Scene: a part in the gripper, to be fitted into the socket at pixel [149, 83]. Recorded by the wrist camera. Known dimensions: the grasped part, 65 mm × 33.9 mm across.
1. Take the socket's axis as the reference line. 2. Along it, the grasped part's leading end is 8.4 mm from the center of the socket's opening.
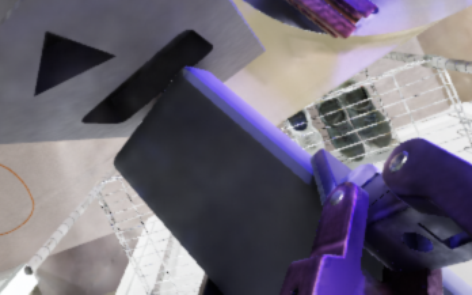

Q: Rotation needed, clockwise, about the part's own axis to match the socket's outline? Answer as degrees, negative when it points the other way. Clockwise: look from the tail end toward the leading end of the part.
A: 3
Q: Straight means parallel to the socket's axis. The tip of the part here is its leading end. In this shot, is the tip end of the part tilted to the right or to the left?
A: It's tilted to the left.
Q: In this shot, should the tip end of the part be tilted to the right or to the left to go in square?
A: It should be tilted to the right.
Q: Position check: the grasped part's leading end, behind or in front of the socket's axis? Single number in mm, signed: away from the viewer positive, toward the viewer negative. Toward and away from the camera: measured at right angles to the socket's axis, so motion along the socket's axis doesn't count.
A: 19
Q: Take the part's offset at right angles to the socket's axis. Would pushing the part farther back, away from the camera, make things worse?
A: Yes
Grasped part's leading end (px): [157, 112]
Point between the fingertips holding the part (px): [282, 217]
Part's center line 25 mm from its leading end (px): [192, 146]
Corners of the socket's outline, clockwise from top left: [76, 123], [188, 26], [216, 47], [122, 123]
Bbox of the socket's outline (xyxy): [76, 26, 216, 123]
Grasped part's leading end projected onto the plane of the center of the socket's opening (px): [150, 99]
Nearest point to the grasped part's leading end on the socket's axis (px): [157, 97]
